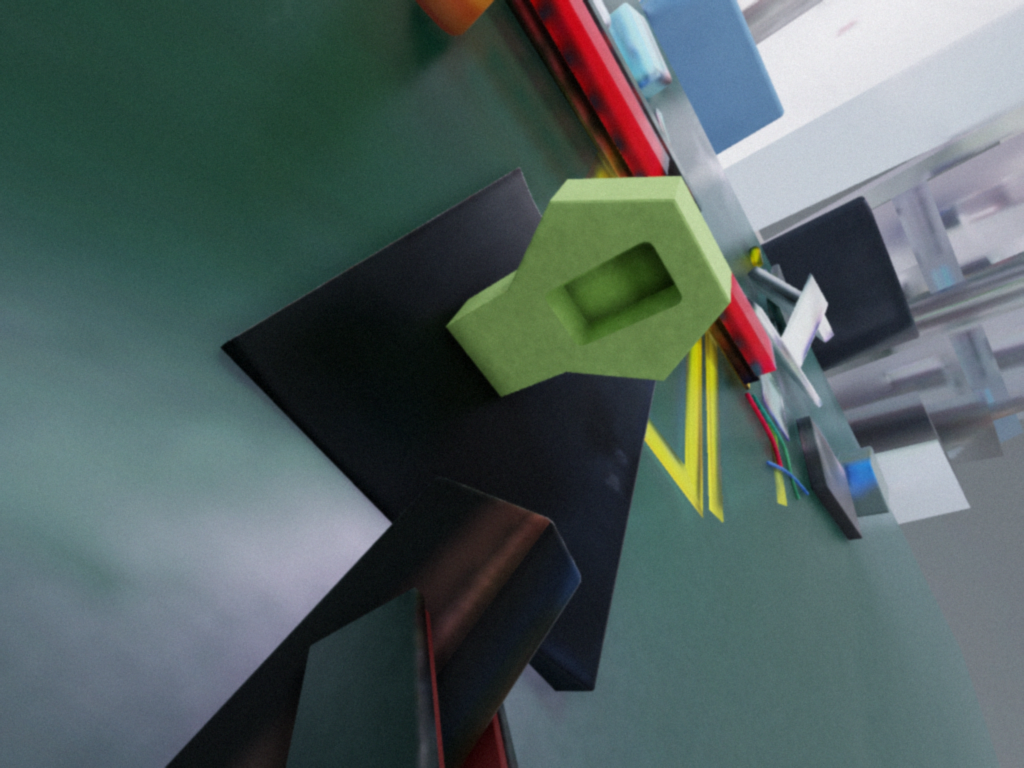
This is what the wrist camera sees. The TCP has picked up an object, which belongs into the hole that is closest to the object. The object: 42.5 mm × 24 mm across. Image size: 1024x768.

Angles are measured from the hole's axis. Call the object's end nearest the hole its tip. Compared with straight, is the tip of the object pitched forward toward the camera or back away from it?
The tip is pitched forward toward the camera.
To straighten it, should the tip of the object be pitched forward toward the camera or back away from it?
The tip should be pitched back away from the camera.
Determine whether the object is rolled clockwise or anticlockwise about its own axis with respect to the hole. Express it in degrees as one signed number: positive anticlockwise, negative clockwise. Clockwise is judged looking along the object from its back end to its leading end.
-16
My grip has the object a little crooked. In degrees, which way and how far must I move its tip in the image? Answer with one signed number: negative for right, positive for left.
15°
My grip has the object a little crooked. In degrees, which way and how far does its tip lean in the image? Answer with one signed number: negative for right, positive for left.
-15°
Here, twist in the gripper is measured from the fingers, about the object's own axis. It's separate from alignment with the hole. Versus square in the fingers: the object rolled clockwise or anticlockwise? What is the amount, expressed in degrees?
6° clockwise
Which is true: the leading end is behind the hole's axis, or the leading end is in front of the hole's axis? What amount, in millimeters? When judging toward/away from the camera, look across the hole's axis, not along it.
21.2 mm behind
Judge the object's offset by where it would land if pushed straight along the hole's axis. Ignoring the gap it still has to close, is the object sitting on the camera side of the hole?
No
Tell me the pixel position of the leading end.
(507, 521)
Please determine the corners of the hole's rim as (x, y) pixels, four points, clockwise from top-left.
(542, 294), (649, 238), (685, 301), (578, 347)
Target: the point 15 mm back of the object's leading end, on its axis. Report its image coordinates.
(470, 568)
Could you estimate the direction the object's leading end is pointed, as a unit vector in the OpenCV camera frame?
[0.60, -0.63, 0.50]
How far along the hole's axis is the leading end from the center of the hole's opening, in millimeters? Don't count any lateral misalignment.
89.2 mm
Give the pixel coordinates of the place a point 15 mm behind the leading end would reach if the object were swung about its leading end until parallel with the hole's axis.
(486, 570)
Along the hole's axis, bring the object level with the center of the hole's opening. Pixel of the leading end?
(583, 340)
